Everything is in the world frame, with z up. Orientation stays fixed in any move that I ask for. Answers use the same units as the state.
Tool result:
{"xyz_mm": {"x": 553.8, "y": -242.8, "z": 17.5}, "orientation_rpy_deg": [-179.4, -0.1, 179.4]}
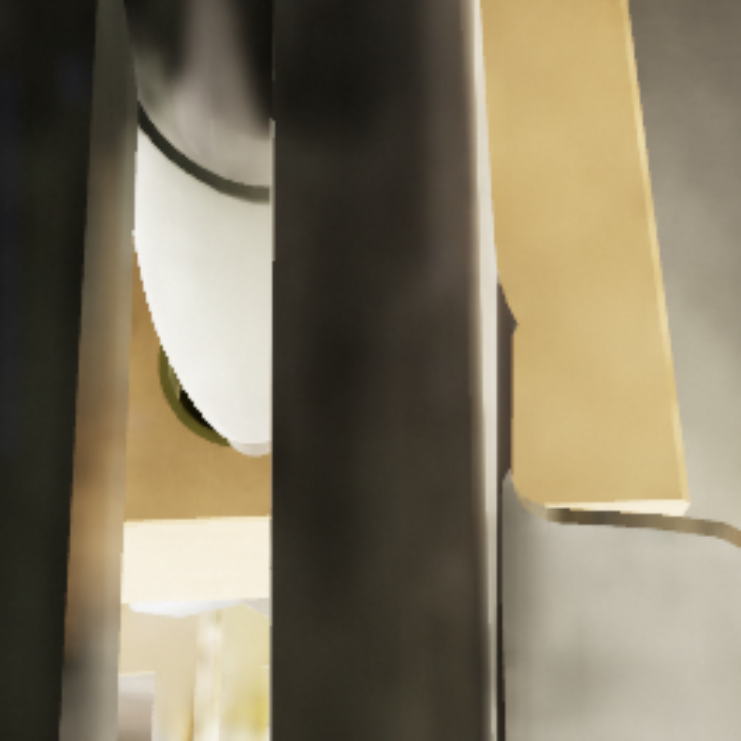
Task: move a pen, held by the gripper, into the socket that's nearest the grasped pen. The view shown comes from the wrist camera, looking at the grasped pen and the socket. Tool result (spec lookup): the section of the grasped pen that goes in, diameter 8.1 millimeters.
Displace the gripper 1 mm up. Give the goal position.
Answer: {"x": 553.8, "y": -242.8, "z": 18.5}
